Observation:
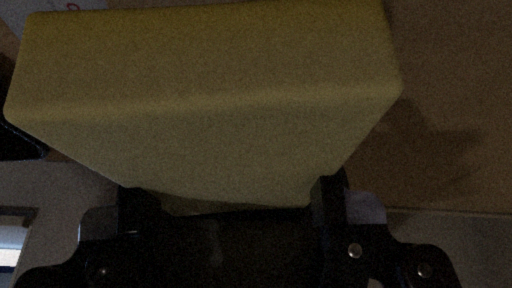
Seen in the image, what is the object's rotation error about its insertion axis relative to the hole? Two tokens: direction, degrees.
anticlockwise 6
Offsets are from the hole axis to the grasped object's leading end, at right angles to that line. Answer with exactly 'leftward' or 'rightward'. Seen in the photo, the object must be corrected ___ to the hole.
leftward
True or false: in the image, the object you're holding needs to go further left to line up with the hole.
True
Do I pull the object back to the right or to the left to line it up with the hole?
left
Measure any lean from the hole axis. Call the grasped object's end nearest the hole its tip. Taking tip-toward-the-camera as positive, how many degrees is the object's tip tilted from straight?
-5 degrees
